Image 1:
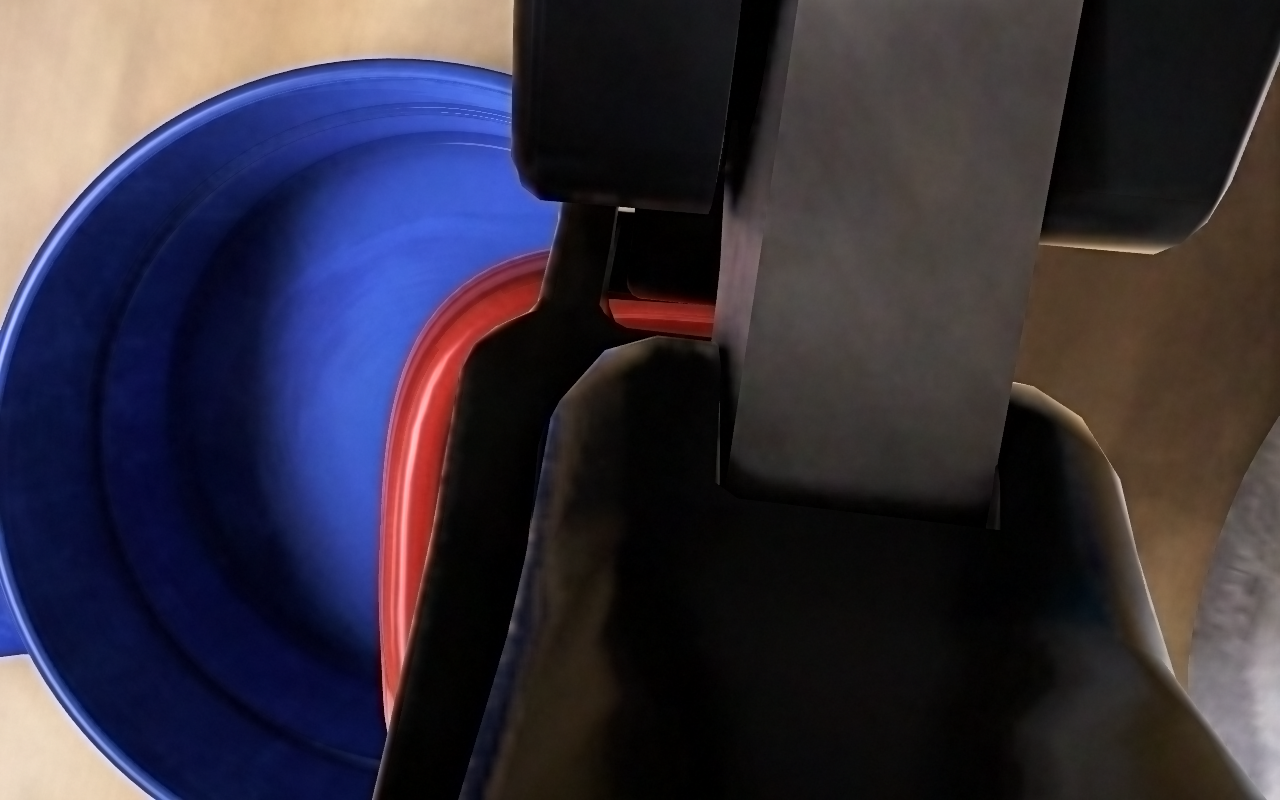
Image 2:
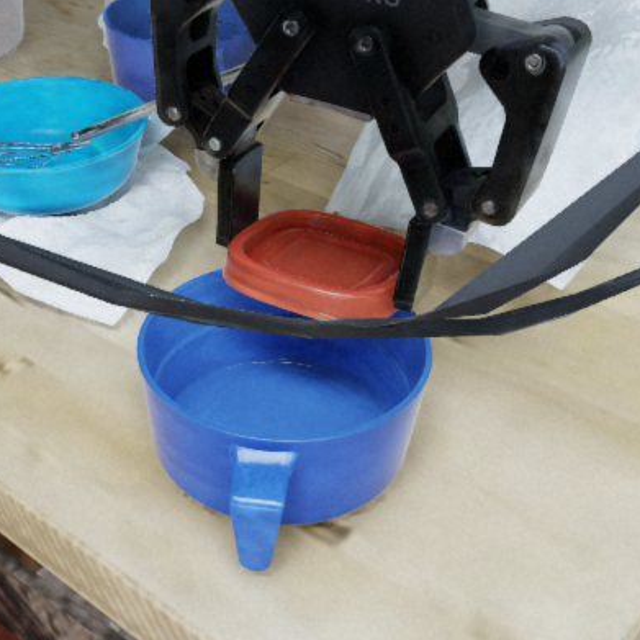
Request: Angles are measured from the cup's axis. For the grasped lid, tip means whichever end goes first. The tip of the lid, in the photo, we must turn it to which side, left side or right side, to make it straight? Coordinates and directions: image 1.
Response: right
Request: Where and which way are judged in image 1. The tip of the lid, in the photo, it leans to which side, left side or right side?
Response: left
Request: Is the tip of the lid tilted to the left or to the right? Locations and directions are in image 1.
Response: The tip is tilted to the left.
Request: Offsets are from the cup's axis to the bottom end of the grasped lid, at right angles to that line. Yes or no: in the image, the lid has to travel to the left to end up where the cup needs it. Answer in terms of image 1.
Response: Yes
